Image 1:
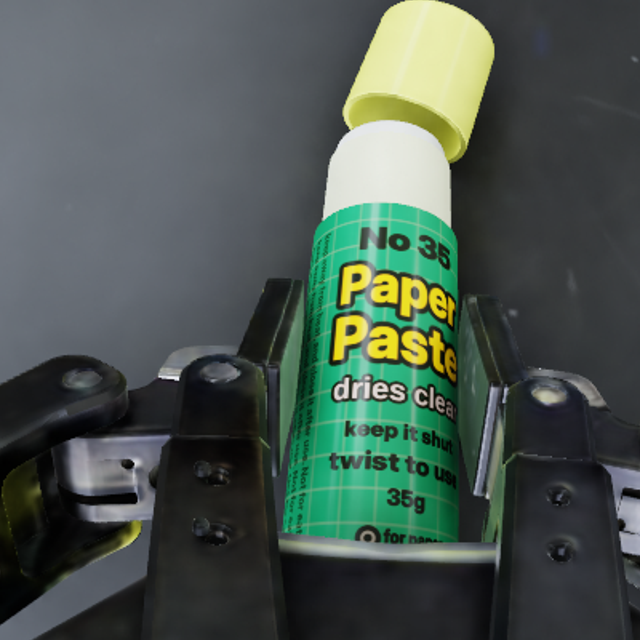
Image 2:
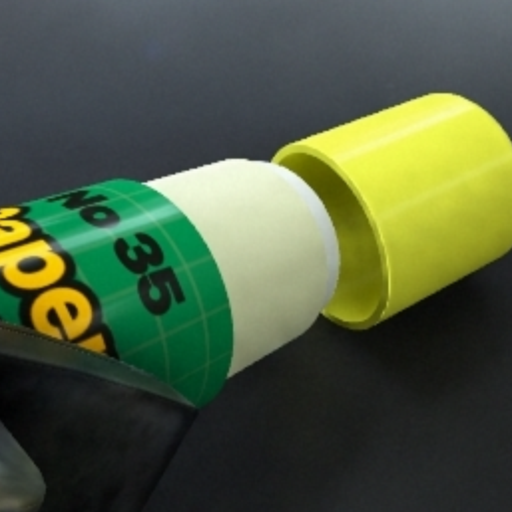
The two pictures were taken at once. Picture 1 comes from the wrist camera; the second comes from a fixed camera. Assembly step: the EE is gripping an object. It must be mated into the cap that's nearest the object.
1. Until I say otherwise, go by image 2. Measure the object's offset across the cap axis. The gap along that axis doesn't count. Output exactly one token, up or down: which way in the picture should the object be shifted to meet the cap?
down
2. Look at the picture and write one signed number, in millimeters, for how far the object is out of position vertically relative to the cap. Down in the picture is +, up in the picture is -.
-2.4 mm
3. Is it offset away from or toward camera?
Toward
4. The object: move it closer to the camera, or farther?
Farther
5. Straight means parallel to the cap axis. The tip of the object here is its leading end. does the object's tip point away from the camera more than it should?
yes
